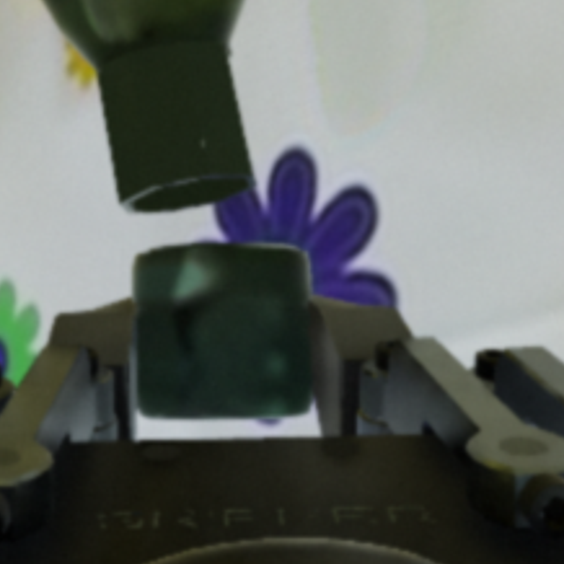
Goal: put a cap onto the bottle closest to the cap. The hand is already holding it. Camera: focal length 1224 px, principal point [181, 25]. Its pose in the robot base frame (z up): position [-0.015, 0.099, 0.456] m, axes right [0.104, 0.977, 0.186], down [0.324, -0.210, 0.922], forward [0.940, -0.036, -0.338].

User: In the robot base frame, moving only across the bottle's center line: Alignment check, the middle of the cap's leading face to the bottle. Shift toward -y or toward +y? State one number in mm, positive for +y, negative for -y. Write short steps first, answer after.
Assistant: Move to the right ≈ -3.6 mm, along [0.05, 1.00, 0.00]
Move away from the viewer ≈ -0.1 mm, along [1.00, -0.05, 0.00]
y: -3.6 × 1.0 + -0.1 × -0.05 = -3.6 mm
Answer: -3.6
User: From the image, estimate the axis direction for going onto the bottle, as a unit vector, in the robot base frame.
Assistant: [0.00, 0.00, -1.00]
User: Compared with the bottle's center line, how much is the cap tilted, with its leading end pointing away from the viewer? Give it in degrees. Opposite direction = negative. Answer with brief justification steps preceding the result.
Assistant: If it were straight, the cap would be seen about 81° from end-on
It's seen about 85° from end-on
Its back end leans 85 - 81 = 4° away from the viewer, so its leading end points toward the viewer
Answer: -4
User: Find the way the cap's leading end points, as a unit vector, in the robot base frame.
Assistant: [-0.06, 0.18, -0.98]
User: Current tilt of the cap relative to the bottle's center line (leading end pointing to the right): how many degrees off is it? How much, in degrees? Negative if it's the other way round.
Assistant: 10
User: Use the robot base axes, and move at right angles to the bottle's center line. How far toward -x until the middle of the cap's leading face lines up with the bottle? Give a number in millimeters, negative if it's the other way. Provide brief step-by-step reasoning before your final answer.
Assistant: Move to the right ≈ -3.6 mm, along [0.05, 1.00, 0.00]
Move away from the viewer ≈ -0.1 mm, along [1.00, -0.05, 0.00]
x: -3.6 × 0.05 + -0.1 × 1.0 = -0.3 mm
Answer: 0.3
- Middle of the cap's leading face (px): [220, 249]
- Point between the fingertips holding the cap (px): [219, 310]
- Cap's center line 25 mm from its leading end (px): [224, 394]
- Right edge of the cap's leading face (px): [307, 247]
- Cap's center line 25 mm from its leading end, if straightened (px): [249, 391]
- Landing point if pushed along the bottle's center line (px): [209, 191]
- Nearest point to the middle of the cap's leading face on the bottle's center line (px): [201, 253]
